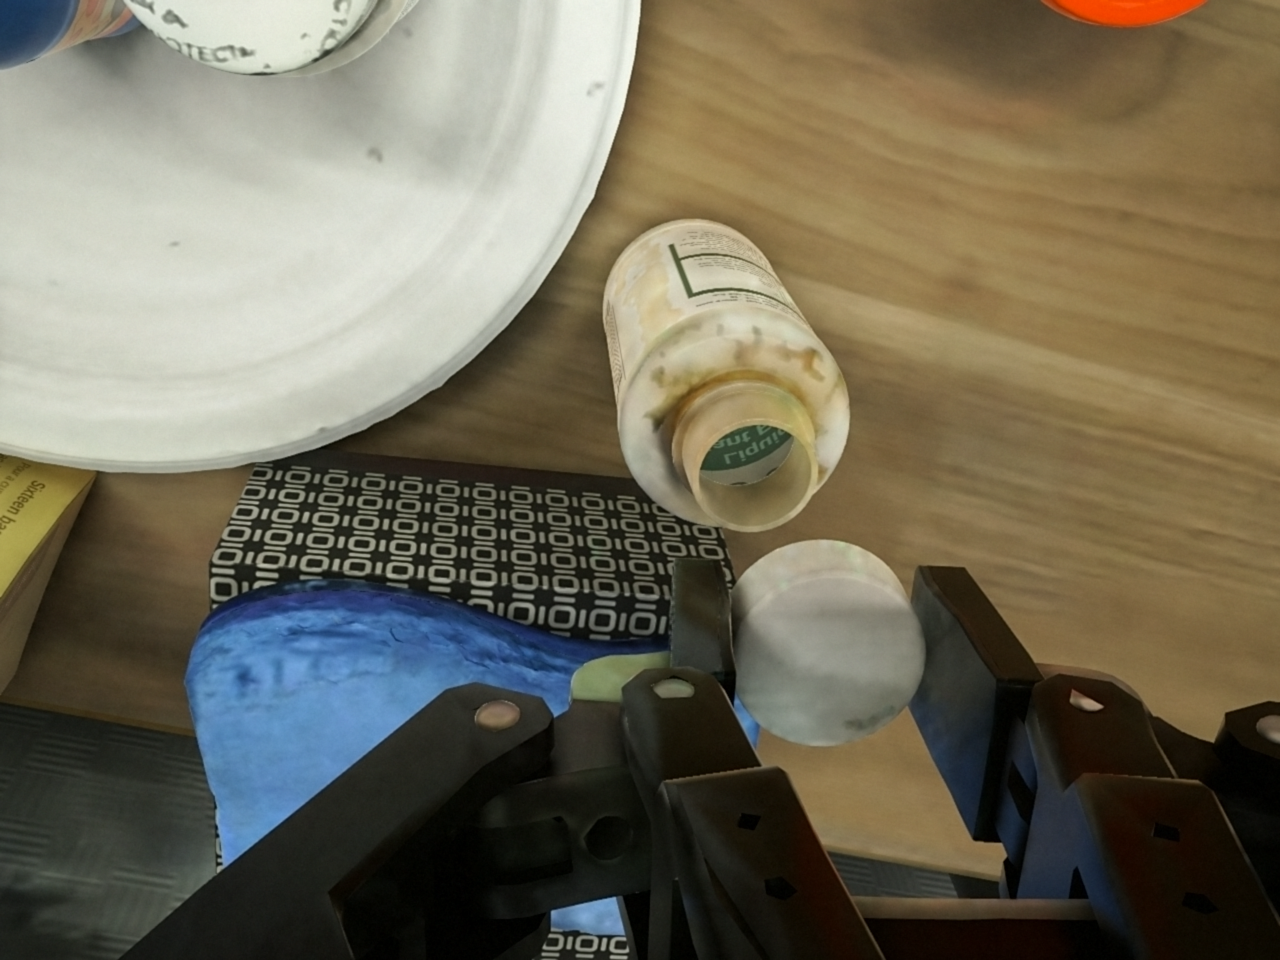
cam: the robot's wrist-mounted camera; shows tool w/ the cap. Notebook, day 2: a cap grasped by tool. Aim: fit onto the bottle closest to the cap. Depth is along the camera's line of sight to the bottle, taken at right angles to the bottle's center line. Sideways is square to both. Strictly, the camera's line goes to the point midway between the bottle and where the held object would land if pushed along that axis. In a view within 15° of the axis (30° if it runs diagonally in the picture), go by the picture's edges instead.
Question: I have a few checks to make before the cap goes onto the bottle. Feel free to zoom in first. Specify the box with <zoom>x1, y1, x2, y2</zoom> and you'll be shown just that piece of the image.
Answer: <zoom>460, 290, 960, 790</zoom>
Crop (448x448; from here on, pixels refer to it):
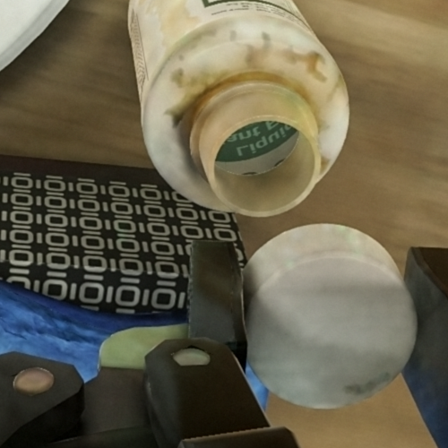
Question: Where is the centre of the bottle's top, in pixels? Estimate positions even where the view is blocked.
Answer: (264, 167)
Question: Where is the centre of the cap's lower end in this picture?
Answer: (317, 301)
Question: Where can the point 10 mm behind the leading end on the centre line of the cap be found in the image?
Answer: (328, 330)
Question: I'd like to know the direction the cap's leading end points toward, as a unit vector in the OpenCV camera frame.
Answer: [-0.02, -0.32, 0.95]
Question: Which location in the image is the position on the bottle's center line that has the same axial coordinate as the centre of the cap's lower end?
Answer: (299, 262)
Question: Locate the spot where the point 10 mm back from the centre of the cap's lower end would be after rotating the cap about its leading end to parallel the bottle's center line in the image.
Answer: (331, 338)
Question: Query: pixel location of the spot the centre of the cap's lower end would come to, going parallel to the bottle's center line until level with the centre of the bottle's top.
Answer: (280, 203)
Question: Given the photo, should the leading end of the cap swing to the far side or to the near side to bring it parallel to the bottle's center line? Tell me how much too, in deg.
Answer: 9° to the near side
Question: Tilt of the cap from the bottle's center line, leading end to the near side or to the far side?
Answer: Far side
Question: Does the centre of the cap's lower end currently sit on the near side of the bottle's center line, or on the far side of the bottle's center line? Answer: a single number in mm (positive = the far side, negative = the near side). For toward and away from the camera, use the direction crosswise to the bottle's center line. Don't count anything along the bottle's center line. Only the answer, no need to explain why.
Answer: 8
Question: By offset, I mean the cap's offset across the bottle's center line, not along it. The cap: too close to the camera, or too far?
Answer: Too far
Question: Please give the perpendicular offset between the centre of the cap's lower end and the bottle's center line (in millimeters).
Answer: 8
